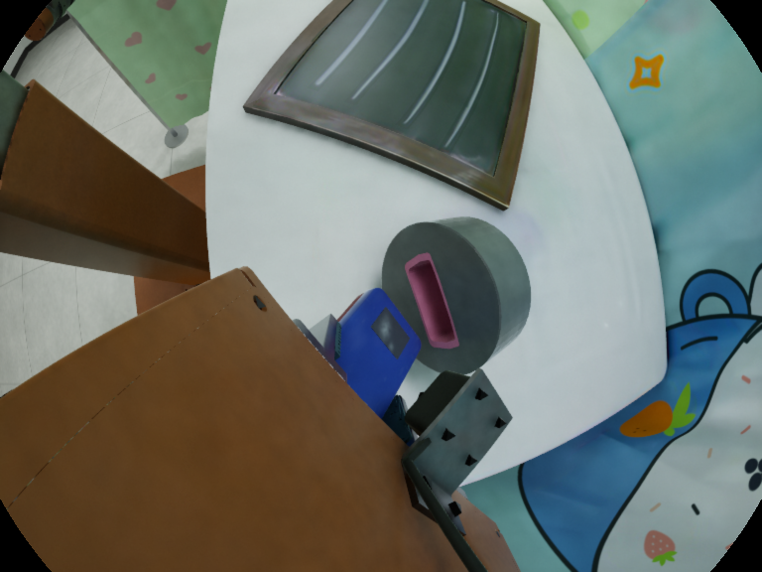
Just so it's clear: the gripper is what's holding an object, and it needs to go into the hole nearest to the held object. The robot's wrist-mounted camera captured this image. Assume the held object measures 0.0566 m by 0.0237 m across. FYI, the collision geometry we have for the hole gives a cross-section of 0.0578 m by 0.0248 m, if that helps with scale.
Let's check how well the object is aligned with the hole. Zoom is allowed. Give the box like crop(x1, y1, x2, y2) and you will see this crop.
crop(300, 140, 540, 380)
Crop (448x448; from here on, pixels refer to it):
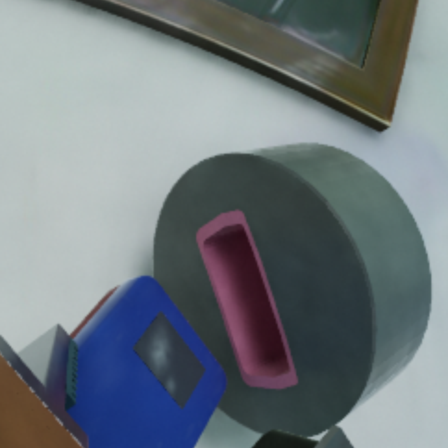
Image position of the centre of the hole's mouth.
(245, 303)
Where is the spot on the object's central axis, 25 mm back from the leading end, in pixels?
(141, 375)
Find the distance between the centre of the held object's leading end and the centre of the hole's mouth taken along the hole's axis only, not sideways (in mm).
18.3 mm
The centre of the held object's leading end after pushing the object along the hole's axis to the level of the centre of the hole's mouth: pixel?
(207, 317)
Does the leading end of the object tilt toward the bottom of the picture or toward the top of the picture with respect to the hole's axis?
up
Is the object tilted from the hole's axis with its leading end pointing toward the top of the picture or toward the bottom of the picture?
up
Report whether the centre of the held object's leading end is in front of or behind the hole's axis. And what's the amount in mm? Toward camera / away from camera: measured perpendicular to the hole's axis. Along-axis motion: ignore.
behind, 23.0 mm
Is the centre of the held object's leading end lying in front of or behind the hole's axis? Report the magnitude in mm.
behind, 23.0 mm
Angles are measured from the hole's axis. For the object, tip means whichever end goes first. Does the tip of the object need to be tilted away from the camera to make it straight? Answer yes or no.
no
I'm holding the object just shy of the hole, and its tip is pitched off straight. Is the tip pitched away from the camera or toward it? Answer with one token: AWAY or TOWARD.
AWAY
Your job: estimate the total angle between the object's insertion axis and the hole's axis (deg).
26.8 degrees
